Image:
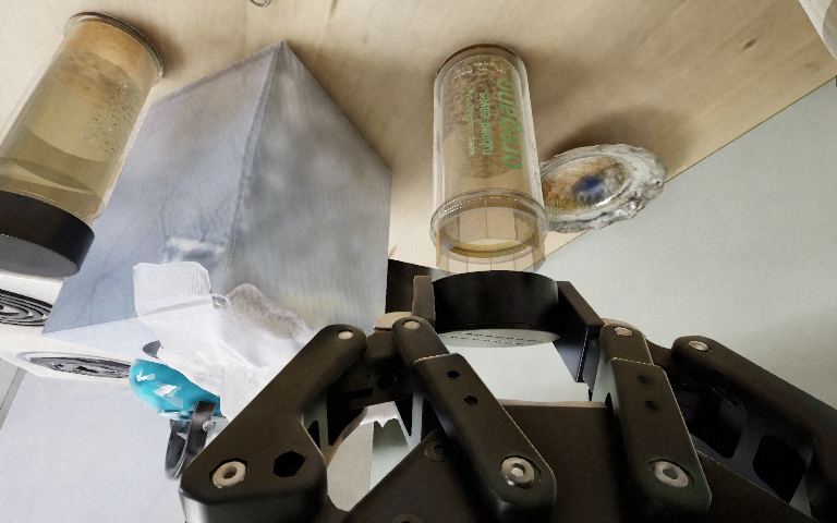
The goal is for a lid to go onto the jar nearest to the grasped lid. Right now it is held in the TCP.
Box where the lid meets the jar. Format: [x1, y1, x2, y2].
[390, 190, 580, 380]
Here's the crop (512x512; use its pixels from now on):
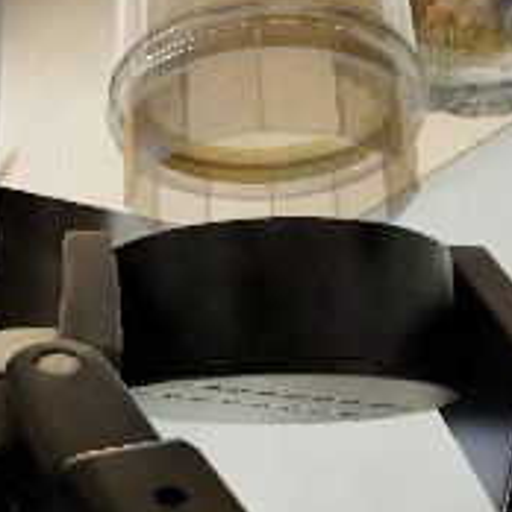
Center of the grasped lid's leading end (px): [269, 267]
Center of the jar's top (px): [268, 198]
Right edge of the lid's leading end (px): [449, 260]
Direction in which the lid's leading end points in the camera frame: [0.01, -0.95, 0.32]
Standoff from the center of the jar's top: 11.3 mm
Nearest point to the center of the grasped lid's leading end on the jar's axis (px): [272, 267]
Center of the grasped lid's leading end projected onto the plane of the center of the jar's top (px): [266, 197]
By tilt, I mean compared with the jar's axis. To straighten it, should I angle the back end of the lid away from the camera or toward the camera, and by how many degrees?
Toward the camera, 7.7 degrees
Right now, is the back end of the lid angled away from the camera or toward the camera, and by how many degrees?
Away from the camera, 7.7 degrees
